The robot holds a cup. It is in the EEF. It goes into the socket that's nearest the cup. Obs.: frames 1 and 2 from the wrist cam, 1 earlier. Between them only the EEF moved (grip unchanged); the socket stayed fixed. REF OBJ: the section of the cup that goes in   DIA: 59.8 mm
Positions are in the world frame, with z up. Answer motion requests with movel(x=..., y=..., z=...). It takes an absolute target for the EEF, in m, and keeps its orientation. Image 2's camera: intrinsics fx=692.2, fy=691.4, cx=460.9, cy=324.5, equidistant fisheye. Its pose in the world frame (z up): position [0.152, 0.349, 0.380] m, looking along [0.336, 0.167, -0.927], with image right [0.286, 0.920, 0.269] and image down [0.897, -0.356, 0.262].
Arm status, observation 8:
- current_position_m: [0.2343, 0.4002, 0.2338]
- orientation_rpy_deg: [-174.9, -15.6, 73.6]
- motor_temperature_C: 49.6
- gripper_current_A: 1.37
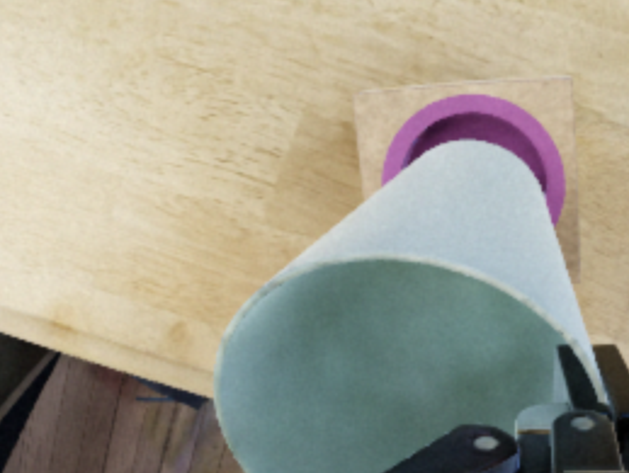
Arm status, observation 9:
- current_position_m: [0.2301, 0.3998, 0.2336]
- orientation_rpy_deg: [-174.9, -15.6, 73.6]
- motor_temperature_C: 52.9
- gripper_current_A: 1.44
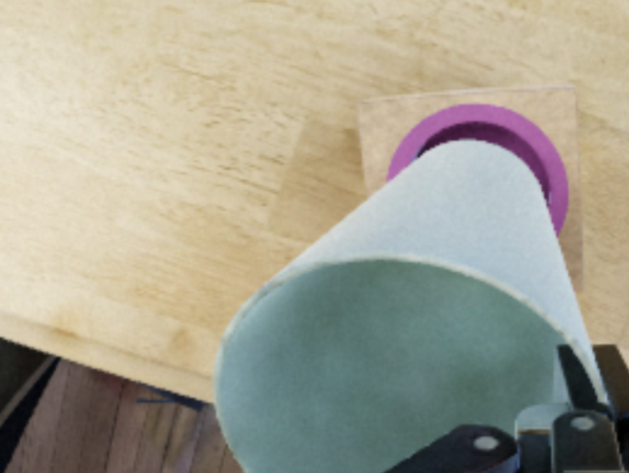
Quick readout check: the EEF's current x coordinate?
0.2301

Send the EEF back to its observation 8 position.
movel(x=0.2343, y=0.4002, z=0.2338)

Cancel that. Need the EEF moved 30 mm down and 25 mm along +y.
movel(x=0.2301, y=0.4248, z=0.2036)

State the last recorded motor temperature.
52.9 C

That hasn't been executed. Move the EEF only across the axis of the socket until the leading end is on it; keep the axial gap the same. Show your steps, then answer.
Now at [0.2301, 0.3998, 0.2336]
Move by [0.0025, -0.0027, -0.0011]
x: 0.2301 + 0.0025 = 0.2326
y: 0.3998 - 0.0027 = 0.3971
z: 0.2336 - 0.0011 = 0.2325
Answer: movel(x=0.2326, y=0.3971, z=0.2325)
